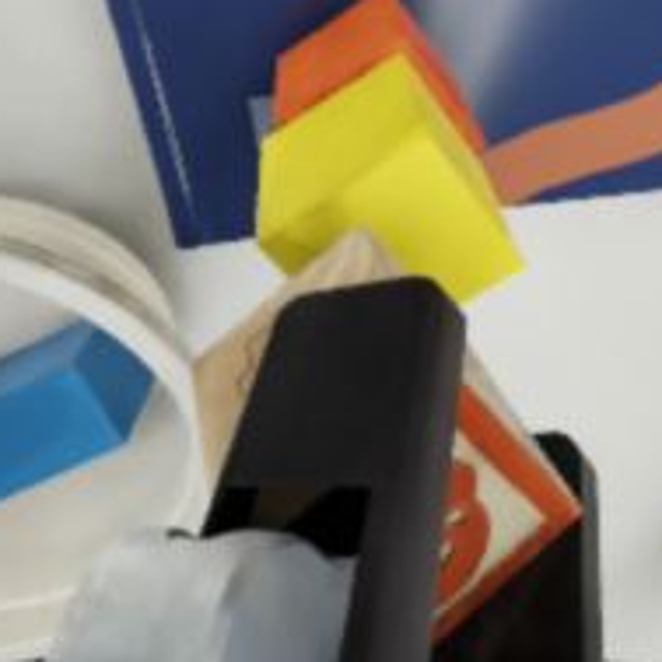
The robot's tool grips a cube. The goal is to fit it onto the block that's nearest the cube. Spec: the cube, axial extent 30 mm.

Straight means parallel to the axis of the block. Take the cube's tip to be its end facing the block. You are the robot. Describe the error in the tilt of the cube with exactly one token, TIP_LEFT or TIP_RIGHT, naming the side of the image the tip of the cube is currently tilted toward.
TIP_LEFT
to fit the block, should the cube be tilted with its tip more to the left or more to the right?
right
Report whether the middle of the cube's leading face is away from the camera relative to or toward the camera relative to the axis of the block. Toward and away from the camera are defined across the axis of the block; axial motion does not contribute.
away
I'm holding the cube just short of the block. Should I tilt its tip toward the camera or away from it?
Toward the camera.
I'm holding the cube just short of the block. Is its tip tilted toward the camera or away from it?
Away from the camera.
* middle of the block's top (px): (395, 257)
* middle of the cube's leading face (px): (336, 351)
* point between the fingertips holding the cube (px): (446, 380)
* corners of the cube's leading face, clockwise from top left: (182, 365), (359, 217), (468, 339), (315, 471)
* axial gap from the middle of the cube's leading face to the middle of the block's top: 9 mm
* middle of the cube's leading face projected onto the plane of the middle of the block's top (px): (333, 304)
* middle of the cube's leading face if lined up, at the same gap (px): (403, 301)
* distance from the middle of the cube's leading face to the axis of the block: 13 mm
